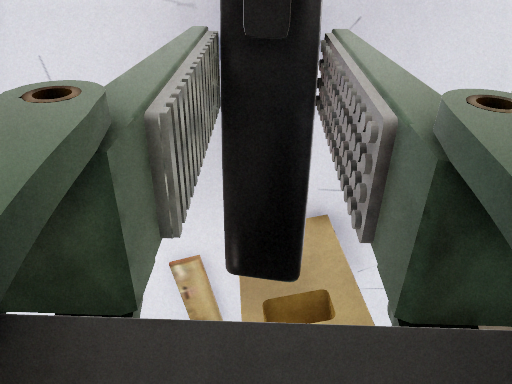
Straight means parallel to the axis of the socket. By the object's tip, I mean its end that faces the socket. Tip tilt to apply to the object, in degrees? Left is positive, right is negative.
-10.6°

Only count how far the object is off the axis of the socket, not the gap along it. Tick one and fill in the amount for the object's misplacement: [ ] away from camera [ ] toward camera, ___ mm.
Away from camera, 1.6 mm

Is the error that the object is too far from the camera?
Yes

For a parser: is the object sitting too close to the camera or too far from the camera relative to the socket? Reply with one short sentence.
It is too far from the camera.

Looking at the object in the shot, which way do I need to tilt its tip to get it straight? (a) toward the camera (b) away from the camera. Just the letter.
a

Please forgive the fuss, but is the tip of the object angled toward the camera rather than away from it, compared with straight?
No

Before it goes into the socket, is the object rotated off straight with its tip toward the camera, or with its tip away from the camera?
It's rotated with its tip away from the camera.

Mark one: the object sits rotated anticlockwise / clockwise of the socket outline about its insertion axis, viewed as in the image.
clockwise

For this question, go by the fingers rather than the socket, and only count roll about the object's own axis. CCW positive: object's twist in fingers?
-8.7°

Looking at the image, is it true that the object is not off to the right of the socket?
Yes
